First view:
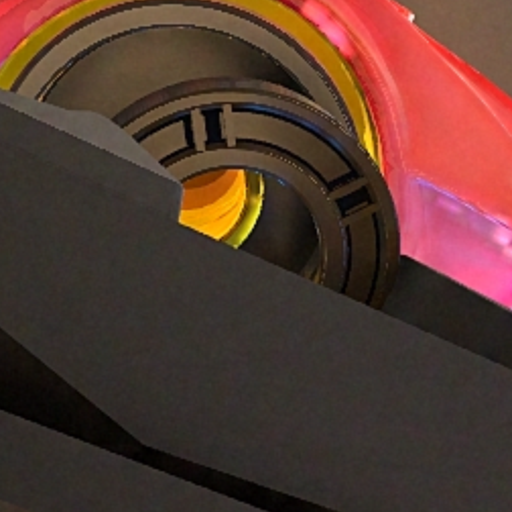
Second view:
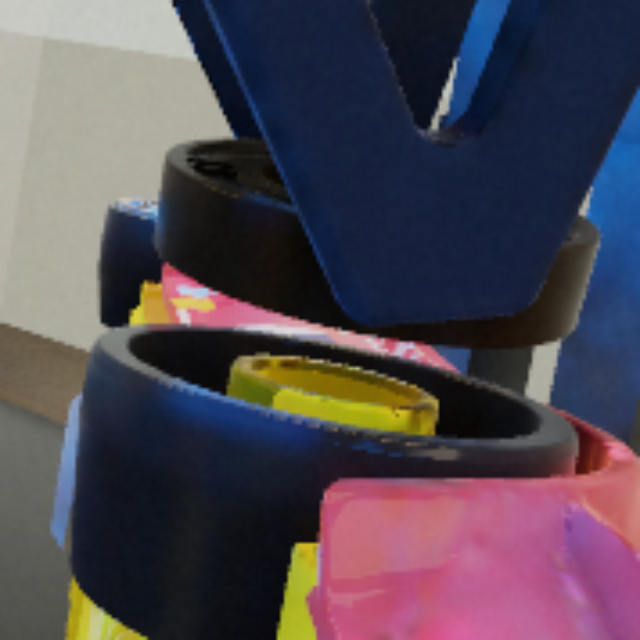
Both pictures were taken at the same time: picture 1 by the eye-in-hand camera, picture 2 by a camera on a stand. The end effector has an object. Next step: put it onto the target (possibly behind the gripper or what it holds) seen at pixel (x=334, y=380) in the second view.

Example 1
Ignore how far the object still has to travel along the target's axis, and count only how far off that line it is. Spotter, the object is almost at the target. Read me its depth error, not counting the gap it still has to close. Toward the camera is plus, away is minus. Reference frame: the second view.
+6.1 mm

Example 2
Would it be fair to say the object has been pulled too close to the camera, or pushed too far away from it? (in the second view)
pulled

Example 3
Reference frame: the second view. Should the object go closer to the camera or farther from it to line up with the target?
Farther

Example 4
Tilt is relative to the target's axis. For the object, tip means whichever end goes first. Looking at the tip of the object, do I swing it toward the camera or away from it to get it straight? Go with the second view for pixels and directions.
Toward
